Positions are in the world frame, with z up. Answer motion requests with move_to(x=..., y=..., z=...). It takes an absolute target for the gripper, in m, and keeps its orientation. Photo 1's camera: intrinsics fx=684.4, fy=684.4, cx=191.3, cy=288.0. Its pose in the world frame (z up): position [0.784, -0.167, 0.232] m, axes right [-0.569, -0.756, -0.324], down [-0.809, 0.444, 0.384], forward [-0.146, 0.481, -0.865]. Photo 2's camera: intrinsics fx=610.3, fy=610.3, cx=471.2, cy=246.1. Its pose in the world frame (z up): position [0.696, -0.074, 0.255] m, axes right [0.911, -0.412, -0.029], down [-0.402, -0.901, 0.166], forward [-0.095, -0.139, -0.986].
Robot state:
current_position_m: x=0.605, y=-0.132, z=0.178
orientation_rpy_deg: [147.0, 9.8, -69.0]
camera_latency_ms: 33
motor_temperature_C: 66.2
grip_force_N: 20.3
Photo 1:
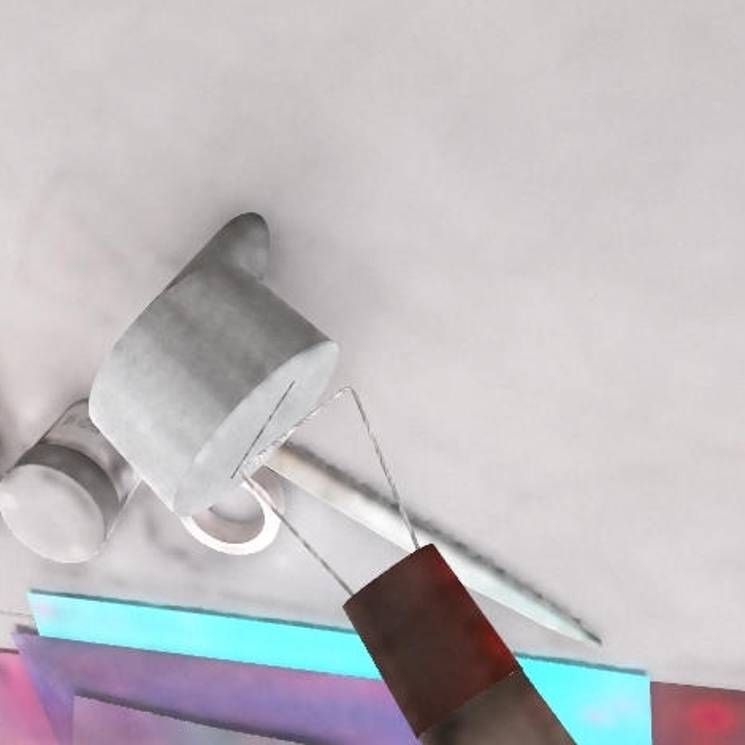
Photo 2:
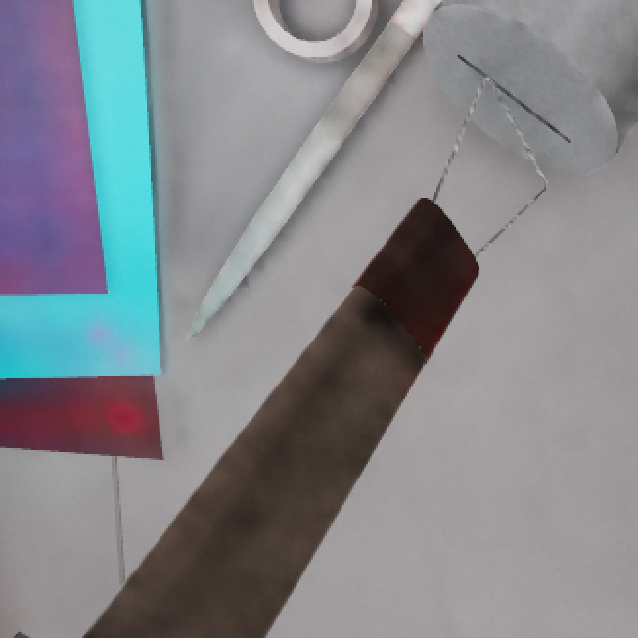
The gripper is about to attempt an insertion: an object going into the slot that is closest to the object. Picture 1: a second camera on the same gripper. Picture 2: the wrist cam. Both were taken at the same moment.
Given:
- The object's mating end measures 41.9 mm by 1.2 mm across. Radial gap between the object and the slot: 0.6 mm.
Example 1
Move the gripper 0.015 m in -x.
move_to(x=0.590, y=-0.132, z=0.178)
